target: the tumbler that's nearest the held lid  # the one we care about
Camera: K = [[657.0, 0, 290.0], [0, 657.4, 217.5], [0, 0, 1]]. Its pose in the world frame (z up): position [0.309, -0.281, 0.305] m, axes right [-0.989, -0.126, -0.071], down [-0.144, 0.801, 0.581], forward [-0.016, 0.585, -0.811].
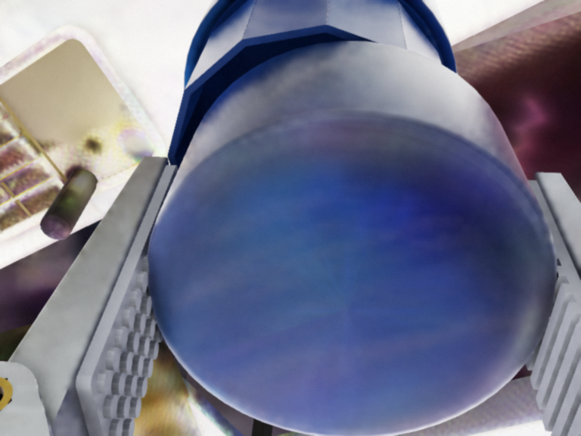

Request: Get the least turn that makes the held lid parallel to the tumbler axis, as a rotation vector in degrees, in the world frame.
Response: [-3, 0, 0]
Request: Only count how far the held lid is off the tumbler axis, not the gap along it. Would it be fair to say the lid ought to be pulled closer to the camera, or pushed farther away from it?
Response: pulled
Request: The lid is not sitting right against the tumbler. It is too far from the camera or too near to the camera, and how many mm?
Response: Too far from the camera, by 5 mm.
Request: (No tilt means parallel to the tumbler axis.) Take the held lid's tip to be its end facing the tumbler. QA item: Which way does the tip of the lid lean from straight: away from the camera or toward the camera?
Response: The tip leans 3° away from the camera.
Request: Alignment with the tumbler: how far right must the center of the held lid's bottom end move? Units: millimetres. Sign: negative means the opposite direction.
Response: -7
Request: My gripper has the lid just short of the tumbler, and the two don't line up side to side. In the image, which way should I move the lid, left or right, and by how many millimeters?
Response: Left, 7 mm
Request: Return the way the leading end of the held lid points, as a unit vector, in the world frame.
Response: [-0.01, 0.05, -1.00]
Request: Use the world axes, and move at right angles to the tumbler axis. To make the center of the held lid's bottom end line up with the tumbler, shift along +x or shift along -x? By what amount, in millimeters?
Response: 8 mm +x
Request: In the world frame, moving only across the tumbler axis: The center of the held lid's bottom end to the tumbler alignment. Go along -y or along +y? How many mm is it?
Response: 4 mm -y
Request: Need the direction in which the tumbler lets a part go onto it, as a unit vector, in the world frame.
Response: [0.00, 0.00, -1.00]
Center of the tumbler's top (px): (313, 168)
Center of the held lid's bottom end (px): (346, 200)
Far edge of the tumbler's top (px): (310, 279)
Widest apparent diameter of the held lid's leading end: 330 px
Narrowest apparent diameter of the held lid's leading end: 283 px
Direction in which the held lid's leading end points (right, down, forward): [0.07, -0.54, 0.84]
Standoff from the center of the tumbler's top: 3 mm
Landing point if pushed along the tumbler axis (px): (346, 191)
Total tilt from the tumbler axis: 3°
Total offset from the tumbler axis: 9 mm
